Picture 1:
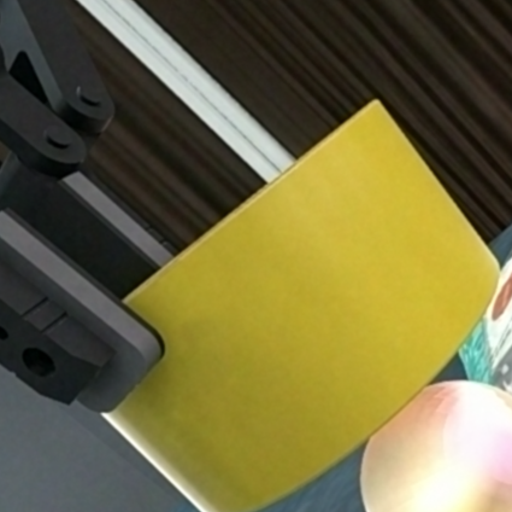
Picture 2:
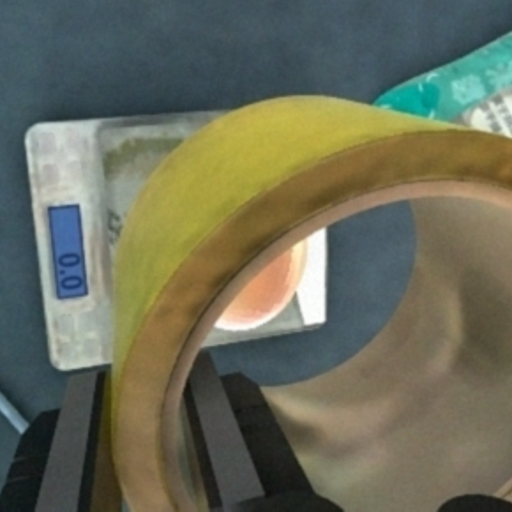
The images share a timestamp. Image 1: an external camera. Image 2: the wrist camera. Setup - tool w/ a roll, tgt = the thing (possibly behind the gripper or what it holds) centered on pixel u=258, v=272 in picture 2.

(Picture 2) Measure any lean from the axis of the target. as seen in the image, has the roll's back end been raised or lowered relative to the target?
it's been lowered.

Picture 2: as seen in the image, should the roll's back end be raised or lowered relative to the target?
it should be raised.

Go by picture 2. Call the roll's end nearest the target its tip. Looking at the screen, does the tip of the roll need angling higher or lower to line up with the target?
Lower

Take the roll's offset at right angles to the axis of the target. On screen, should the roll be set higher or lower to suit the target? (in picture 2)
lower

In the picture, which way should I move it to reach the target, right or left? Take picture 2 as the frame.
left

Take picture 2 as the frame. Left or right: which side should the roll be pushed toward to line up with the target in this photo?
left
